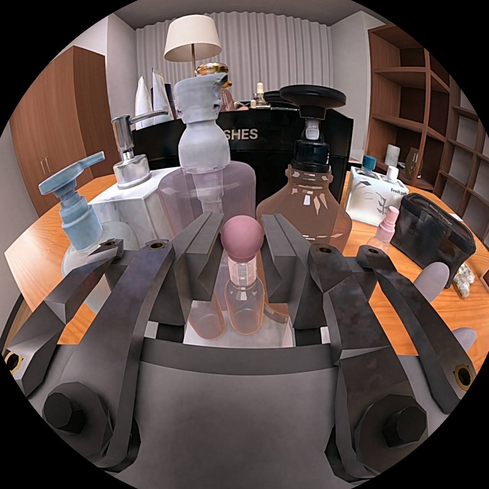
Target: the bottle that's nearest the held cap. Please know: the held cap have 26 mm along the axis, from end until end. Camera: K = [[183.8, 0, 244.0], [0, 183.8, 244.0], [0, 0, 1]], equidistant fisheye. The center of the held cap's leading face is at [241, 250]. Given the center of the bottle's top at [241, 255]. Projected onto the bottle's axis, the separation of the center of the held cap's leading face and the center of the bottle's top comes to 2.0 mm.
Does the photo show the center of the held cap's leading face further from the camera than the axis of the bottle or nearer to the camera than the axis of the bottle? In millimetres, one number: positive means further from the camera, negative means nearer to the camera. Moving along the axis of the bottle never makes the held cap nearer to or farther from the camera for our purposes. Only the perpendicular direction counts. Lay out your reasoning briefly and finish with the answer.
Bottom at [241, 250], bottle at [241, 255]
Gap along the axis ≈ 2.0 mm
Pushed straight on, it lands at [242, 253]
Its miss has a component of 2.4 px further from the camera
Scale that way ≈ 1.04 px/mm
Offset = 2.4 / 1.04 = 2.3 mm
Final answer: 2.3
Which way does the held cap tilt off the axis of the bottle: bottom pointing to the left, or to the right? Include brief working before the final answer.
Bottom at [241, 250]
20 mm back along its center line: [242, 228]
If it were straight, that would be at [239, 224]
The difference has a component of 2.2 px to the right
At about 1.76 px/mm, that's 2.2 / 1.76 = 1.2 mm
Its back end leans asin(1.2 / 20) = 3° that way, so its bottom points to the left
Final answer: Left
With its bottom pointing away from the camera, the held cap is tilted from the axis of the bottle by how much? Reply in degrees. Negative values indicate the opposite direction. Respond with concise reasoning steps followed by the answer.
If it were straight, the held cap would be seen about 49° from end-on
It's seen about 39° from end-on
Its back end leans 49 - 39 = 10° nearer to the camera, so its bottom points further from the camera
Final answer: 10
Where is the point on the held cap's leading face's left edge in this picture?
[226, 251]
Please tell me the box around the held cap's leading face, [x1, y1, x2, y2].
[226, 239, 256, 263]
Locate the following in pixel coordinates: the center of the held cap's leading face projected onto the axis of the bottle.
[241, 253]
